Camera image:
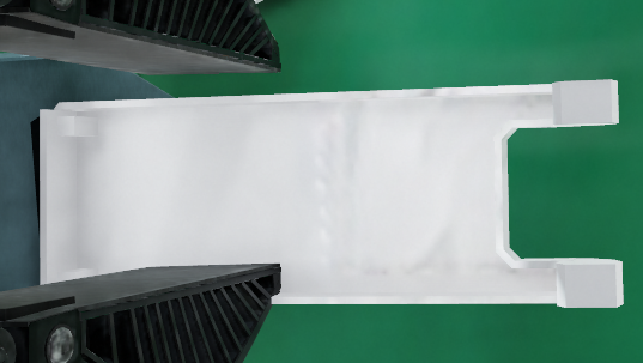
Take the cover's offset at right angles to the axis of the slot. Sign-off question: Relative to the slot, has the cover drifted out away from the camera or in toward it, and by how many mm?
In toward the camera, 2 mm
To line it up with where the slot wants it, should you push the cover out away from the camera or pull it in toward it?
Push out
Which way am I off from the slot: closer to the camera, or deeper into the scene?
Closer to the camera.
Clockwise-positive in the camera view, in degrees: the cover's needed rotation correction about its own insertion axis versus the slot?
-8°
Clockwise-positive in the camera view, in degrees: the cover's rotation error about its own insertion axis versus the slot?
8°
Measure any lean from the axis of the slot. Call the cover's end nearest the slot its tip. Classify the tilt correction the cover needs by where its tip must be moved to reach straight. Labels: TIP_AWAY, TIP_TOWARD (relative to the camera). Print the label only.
TIP_TOWARD
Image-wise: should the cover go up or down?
Down
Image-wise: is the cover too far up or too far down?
Too far up
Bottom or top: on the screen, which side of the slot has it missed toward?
top
